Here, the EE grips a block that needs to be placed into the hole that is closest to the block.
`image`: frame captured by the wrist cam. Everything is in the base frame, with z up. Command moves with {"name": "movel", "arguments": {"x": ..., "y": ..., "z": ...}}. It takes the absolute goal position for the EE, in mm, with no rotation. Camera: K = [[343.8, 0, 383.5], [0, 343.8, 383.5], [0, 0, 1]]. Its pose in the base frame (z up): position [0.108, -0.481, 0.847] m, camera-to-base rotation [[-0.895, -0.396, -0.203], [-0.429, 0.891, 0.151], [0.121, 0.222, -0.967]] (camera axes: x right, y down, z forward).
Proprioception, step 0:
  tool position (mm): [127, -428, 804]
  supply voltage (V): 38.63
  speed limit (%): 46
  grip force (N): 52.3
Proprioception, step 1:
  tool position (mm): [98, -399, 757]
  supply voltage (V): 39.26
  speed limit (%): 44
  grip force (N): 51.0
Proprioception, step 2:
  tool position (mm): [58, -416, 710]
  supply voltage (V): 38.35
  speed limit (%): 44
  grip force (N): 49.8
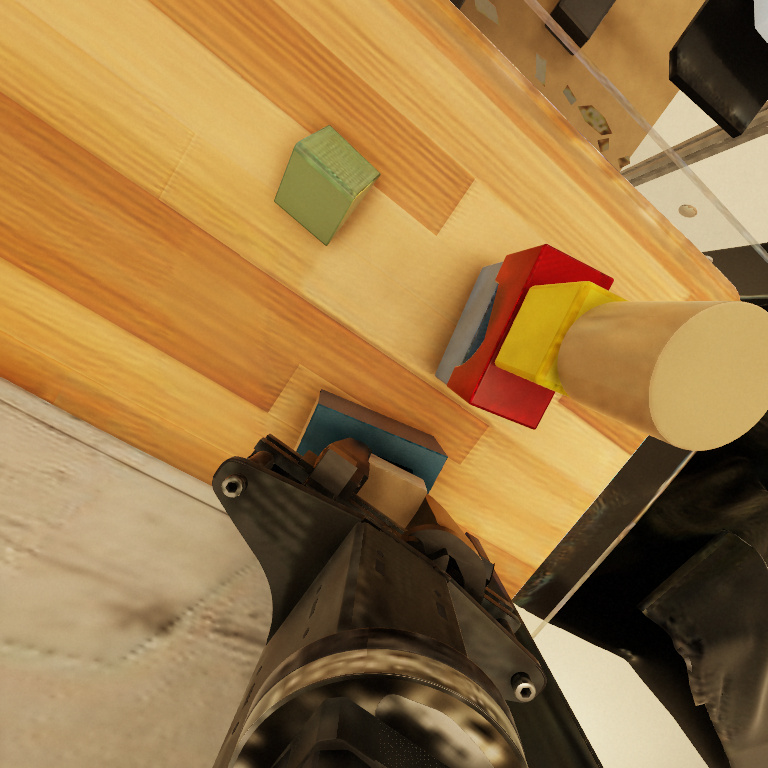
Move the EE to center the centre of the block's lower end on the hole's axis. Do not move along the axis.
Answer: {"name": "movel", "arguments": {"x": 62, "y": -414, "z": 710}}
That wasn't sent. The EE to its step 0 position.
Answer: {"name": "movel", "arguments": {"x": 127, "y": -428, "z": 804}}
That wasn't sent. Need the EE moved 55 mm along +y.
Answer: {"name": "movel", "arguments": {"x": 58, "y": -361, "z": 710}}
